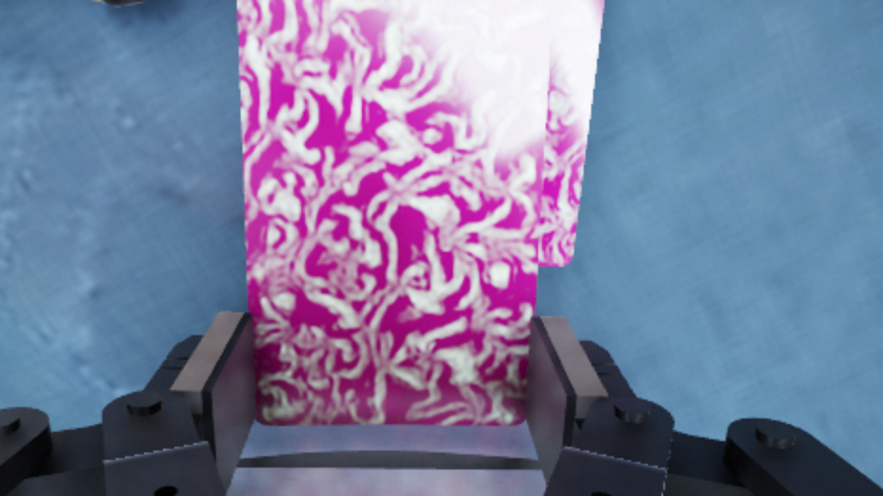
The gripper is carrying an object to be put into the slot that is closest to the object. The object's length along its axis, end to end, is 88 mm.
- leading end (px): (391, 425)
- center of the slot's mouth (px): (389, 459)
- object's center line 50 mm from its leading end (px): (393, 184)
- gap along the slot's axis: 5 mm
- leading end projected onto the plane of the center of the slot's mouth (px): (390, 447)
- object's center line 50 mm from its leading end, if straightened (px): (393, 189)
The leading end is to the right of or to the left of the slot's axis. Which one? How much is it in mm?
0 mm
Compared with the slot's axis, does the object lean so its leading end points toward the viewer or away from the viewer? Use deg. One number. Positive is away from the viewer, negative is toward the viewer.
-6
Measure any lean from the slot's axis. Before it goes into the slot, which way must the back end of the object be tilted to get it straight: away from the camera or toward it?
The back end must be tilted 6° toward the camera.
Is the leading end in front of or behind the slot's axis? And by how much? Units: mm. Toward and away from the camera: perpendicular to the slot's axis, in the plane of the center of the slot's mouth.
behind, 4 mm
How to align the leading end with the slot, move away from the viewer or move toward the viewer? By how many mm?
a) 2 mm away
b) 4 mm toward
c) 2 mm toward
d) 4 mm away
b
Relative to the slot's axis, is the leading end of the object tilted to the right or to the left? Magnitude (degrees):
0 deg
